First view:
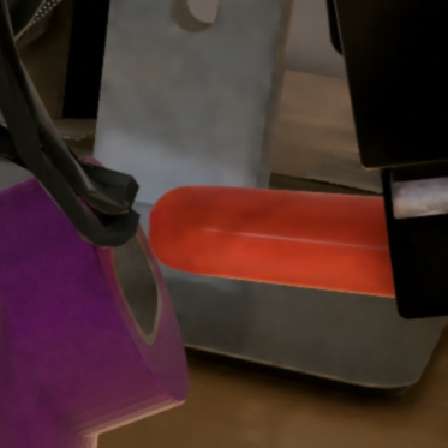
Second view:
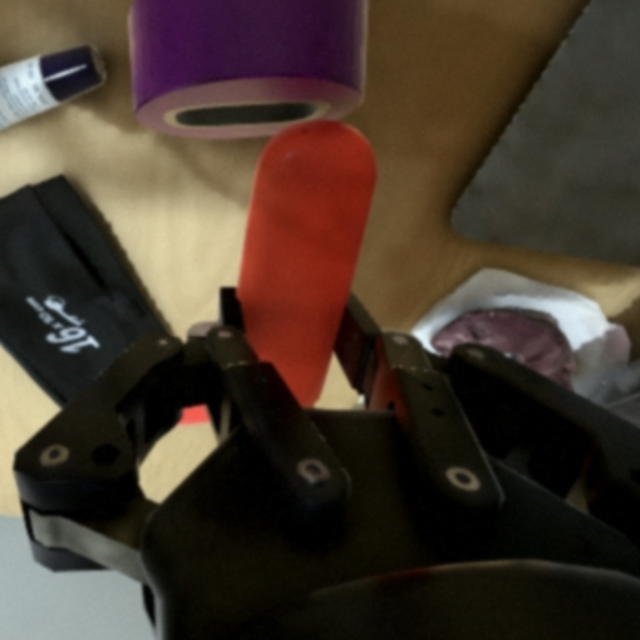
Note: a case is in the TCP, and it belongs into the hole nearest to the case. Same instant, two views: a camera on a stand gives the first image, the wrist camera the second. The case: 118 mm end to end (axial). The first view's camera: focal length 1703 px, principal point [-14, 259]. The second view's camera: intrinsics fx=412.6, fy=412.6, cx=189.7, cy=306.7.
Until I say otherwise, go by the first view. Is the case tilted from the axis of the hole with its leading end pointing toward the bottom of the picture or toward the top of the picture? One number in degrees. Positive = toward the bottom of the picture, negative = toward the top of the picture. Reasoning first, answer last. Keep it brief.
Leading end at [149, 223]
50 mm back along its center line: [346, 241]
If it were straight, that would be at [333, 151]
The difference has a component of 89.6 px toward the bottom of the picture
At about 3.99 px/mm, that's 89.6 / 3.99 = 22.5 mm
Its tail end leans asin(22.5 / 50) = 27° that way, so its leading end points toward the top of the picture
Answer: -27

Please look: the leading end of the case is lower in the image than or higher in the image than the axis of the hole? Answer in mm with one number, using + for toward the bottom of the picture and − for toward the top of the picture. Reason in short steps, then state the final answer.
Leading end at [149, 223], hole at [136, 277]
Gap along the axis ≈ 4.3 mm
Pushed straight in, it lands at [134, 229]
Its miss has a component of 45.9 px toward the top of the picture
Scale that way ≈ 3.95 px/mm
Offset = 45.9 / 3.95 = 11.6 mm
Answer: -11.6

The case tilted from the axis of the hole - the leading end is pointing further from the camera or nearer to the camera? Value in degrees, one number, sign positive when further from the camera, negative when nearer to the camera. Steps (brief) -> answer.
If it were straight, the case would be seen about 79° from end-on
It's seen about 83° from end-on
Its tail end leans 83 - 79 = 4° further from the camera, so its leading end points nearer to the camera
Answer: -4

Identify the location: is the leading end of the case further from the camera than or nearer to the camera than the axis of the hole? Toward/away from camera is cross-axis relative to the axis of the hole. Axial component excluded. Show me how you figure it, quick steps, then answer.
The first view: leading end at [149, 223], hole at [136, 277]
The second view: leading end at [324, 122], hole at [244, 115]
Let g be the gap along the axis, d the offset away from the first view's camera, and s the offset downward in the first view
s ≈ -11.6 mm
In the first view it looks 8.2 mm out along the axis: 0.98 g + 0.2 d = 8.2
In the second view it looks 22.4 mm across the axis (right is positive): 0.94 d - 0.34 s = 22.4
Solving: g = 4.4 mm, d = 19.6 mm
Answer: Further

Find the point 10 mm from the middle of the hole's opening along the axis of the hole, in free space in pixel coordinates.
[174, 263]

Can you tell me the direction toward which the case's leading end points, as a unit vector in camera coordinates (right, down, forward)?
[-0.97, -0.10, 0.21]

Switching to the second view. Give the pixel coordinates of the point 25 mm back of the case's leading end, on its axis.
[308, 205]

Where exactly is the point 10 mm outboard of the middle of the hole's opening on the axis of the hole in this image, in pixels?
[245, 150]

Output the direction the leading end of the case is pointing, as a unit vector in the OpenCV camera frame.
[0.01, -0.79, -0.61]

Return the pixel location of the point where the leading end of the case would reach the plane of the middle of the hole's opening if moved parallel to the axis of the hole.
[325, 105]

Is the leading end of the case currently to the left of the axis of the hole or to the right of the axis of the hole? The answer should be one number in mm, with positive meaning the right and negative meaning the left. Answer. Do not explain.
22.7

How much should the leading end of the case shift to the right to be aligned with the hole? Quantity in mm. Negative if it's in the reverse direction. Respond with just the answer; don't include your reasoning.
-22.7
